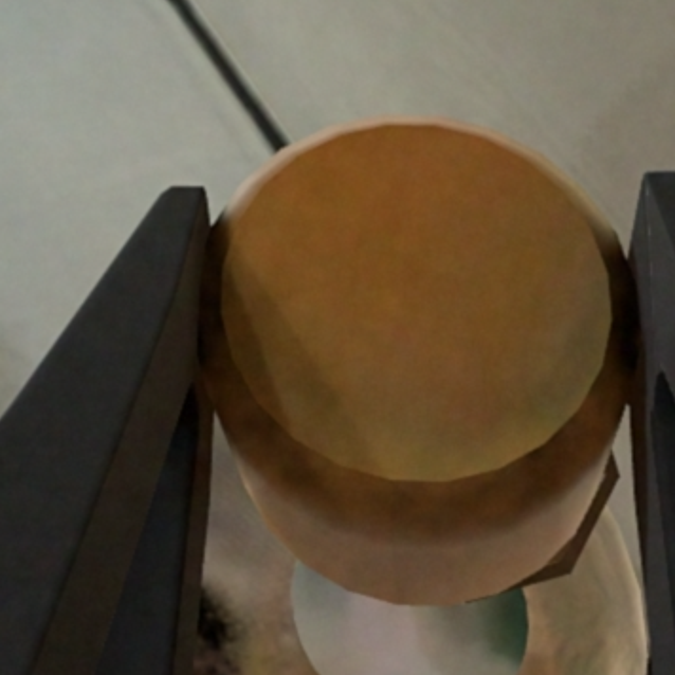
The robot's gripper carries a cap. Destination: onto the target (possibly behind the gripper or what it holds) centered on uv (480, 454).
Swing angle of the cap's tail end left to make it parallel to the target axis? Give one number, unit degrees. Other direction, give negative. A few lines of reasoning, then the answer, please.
Leading end at [418, 419]
20 mm back along its center line: [430, 337]
If it were straight, that would be at [472, 385]
The difference has a component of 39.2 px left
At about 12.5 px/mm, that's 39.2 / 12.5 = 3.1 mm
Its tail end leans asin(3.1 / 20) = 9° that way, so its leading end points right
=> -9
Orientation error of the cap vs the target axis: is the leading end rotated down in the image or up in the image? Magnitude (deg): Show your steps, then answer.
Leading end at [418, 419]
20 mm back along its center line: [430, 337]
If it were straight, that would be at [472, 385]
The difference has a component of 48.6 px up in the image
At about 12.69 px/mm, that's 48.6 / 12.69 = 3.8 mm
Its tail end leans asin(3.8 / 20) = 11° that way, so its leading end points down in the image
=> down, 11°
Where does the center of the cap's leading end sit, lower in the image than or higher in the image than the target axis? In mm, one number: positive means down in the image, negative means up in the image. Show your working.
Leading end at [418, 419], target at [480, 454]
Gap along the axis ≈ 11.4 mm
Pushed straight on, it lands at [393, 435]
Its miss has a component of 17.3 px up in the image
Scale that way ≈ 10.23 px/mm
Offset = 17.3 / 10.23 = 1.7 mm
=> -1.7
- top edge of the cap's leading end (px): [413, 249]
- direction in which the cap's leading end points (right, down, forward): [0.00, 0.44, 0.90]
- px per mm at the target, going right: 9.9
